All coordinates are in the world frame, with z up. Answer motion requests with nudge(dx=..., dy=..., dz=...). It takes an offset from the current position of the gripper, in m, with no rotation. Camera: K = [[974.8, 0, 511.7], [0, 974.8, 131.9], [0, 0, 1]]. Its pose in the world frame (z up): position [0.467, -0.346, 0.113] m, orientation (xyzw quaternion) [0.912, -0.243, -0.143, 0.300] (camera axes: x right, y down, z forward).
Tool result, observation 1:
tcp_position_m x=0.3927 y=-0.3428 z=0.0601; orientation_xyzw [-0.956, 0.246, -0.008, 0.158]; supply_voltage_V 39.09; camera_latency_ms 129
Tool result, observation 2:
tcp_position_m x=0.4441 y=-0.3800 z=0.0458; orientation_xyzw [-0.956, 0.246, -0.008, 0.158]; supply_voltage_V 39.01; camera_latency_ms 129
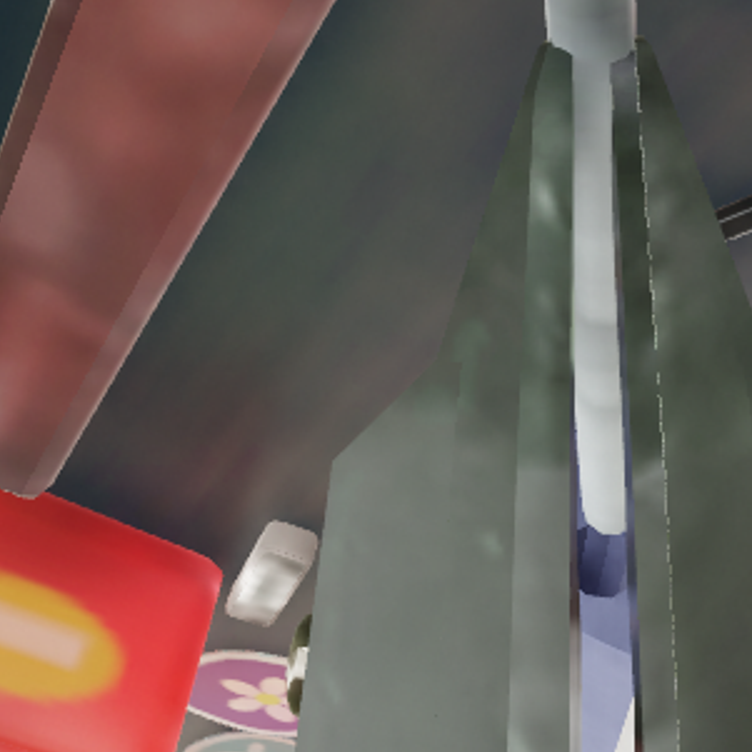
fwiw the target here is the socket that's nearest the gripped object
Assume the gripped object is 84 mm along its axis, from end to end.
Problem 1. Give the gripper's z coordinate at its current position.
0.0458 m
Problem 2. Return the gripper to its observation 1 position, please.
nudge(dx=-0.0514, dy=0.0372, dz=0.0143)
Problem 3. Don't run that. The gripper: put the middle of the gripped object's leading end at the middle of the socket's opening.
nudge(dx=-0.0050, dy=-0.0065, dz=0.0017)
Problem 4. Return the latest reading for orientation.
[-0.956, 0.246, -0.008, 0.158]
